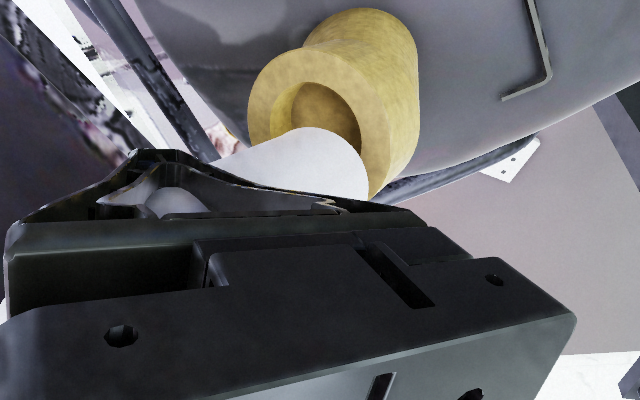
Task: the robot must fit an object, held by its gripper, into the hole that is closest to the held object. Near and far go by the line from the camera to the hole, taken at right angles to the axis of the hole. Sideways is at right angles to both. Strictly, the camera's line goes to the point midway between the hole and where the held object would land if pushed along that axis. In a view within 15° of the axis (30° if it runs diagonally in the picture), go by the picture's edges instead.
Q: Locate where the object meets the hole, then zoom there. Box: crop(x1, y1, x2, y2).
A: crop(150, 0, 470, 320)
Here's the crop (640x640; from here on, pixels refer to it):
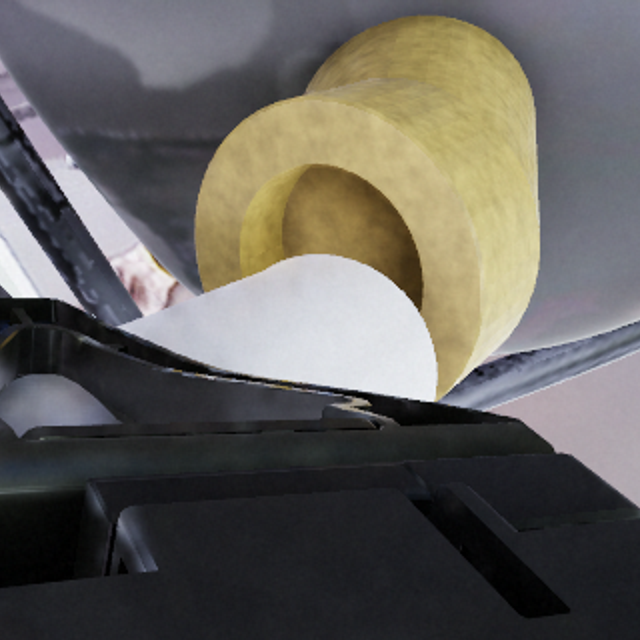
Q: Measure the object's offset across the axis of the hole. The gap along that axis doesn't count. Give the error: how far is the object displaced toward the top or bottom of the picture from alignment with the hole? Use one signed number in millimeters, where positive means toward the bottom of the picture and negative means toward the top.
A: +19.2 mm
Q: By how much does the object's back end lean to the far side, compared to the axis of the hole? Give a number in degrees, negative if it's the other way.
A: -12
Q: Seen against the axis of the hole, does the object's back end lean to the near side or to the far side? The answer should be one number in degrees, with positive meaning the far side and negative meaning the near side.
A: -12
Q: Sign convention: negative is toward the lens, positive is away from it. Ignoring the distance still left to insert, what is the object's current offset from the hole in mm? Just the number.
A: -2.2
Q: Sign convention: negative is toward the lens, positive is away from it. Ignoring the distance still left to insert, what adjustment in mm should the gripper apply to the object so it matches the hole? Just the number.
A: 2.2
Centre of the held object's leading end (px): [328, 367]
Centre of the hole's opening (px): [326, 272]
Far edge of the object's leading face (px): [245, 414]
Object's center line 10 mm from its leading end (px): [311, 379]
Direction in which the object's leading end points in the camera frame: [0.37, -0.29, 0.88]
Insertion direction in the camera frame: [0.52, -0.39, 0.76]
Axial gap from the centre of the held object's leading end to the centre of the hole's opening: 20.8 mm
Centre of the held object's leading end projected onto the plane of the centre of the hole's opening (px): [373, 336]
